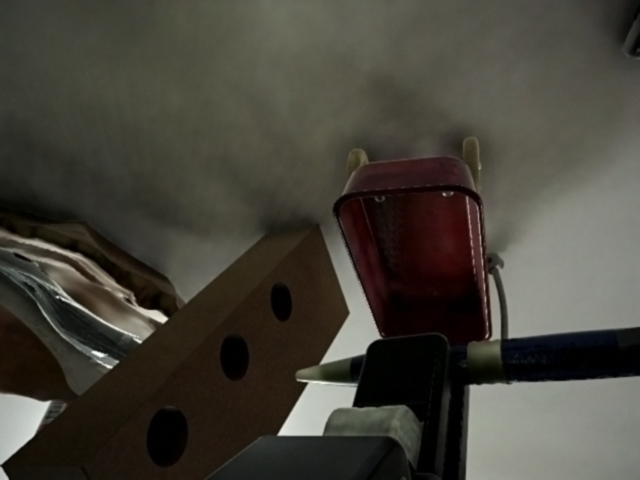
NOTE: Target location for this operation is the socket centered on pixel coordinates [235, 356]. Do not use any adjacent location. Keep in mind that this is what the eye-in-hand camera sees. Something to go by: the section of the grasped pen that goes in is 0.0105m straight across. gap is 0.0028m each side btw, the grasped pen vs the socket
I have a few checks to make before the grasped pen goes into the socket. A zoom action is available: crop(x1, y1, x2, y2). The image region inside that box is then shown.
crop(120, 160, 440, 480)
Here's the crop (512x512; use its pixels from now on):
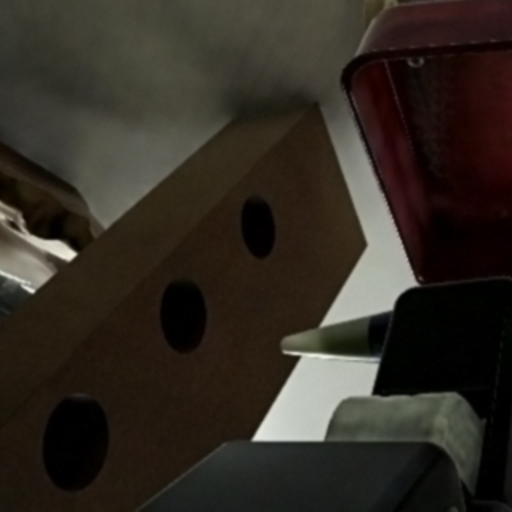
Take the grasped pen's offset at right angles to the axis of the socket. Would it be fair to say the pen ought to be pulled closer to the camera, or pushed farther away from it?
pushed
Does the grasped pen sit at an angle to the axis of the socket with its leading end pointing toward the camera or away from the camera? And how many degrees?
0 deg
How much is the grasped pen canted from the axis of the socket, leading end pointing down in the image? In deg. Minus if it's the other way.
0
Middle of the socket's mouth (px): (184, 314)
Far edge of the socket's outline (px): (206, 313)
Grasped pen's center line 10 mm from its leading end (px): (332, 342)
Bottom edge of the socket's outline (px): (186, 354)
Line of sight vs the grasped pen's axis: 60 deg
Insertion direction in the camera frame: [-0.88, 0.17, 0.44]
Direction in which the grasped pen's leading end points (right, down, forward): [-0.88, 0.17, 0.44]
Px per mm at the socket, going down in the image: 4.8
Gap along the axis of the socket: 3.0 cm
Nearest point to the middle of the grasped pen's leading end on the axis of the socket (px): (309, 303)
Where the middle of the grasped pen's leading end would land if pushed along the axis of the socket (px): (151, 354)
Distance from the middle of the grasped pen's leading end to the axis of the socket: 1.3 cm
